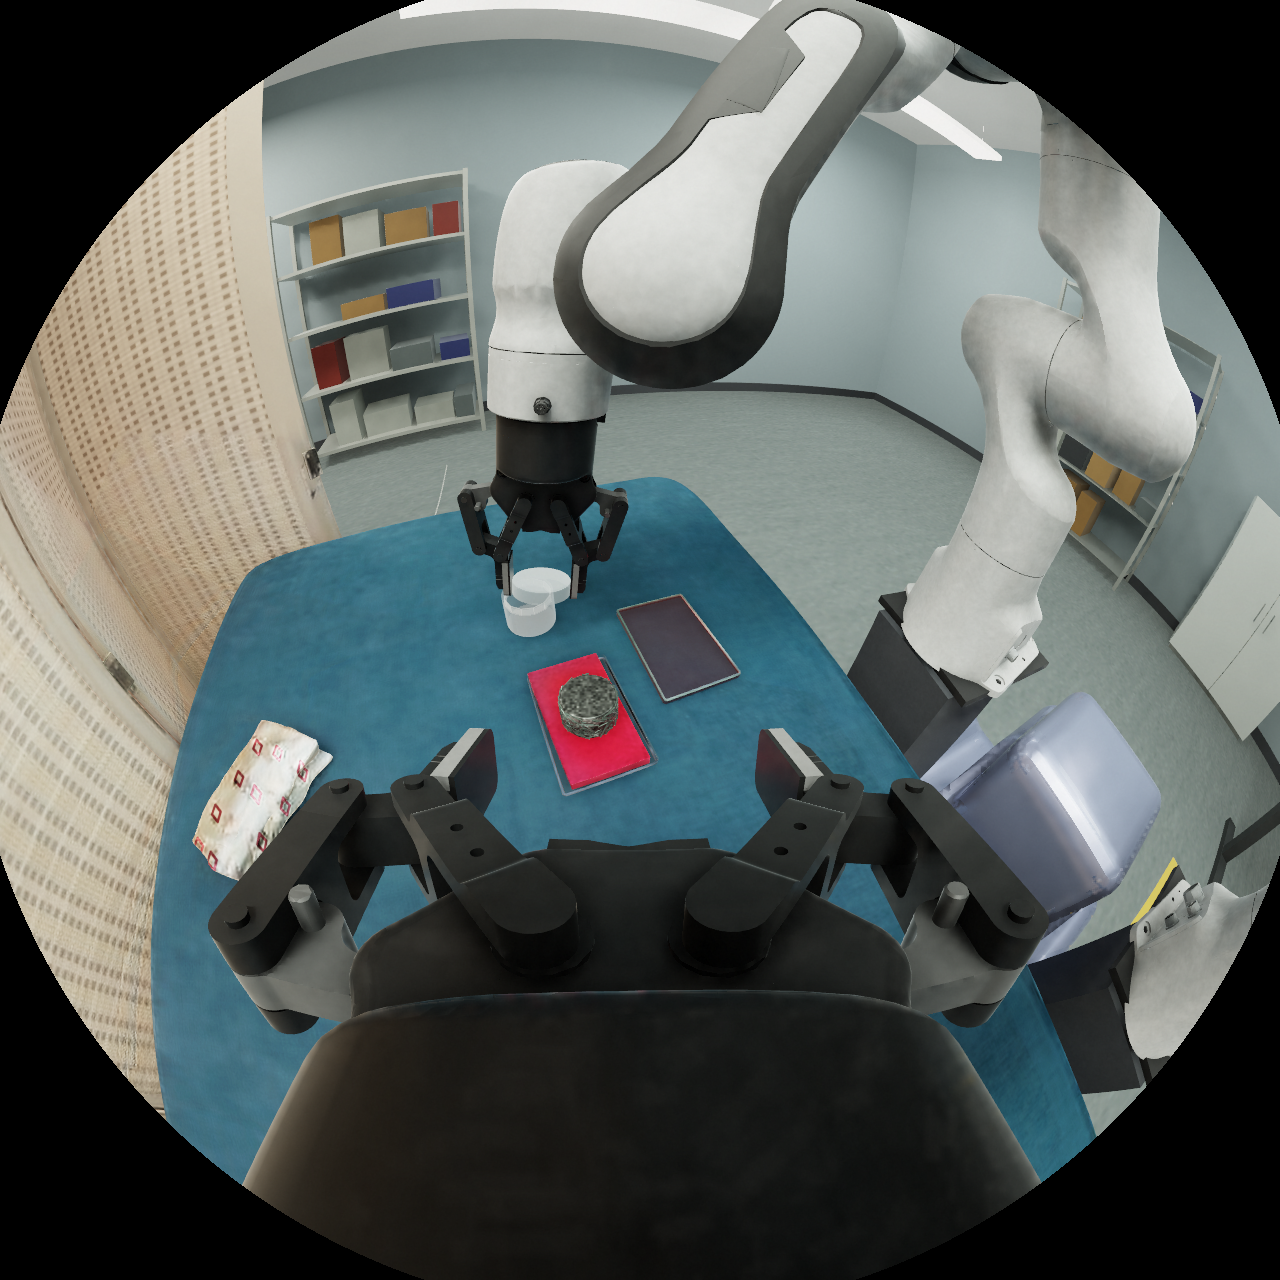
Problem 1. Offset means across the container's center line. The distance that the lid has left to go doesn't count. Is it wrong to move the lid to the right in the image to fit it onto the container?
Yes
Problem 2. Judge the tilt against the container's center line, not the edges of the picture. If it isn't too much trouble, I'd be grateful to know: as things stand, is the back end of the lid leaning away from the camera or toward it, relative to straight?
Away
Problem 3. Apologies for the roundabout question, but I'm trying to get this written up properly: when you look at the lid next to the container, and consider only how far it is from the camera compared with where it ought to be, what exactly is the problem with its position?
It's too close to the camera
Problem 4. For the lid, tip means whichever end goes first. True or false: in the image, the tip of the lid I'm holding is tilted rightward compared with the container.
False
